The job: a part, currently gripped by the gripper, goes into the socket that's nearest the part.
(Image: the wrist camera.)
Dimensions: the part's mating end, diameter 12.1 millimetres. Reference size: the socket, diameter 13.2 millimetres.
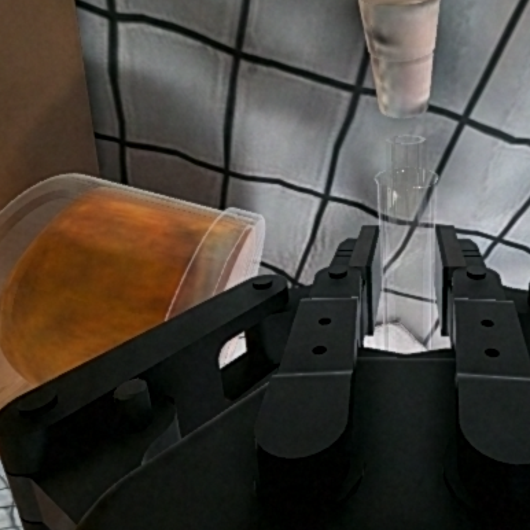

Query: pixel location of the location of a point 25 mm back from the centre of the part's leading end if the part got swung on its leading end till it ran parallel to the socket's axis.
(408, 201)

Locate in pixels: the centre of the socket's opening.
(403, 107)

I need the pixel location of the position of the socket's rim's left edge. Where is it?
(381, 108)

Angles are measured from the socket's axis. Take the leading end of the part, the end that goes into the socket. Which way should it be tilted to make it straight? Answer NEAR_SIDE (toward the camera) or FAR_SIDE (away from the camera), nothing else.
NEAR_SIDE

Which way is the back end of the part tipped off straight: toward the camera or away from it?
The back end is tipped toward the camera.

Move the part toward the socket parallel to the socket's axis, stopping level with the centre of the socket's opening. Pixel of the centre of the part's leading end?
(404, 107)

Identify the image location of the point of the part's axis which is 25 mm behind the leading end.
(407, 212)
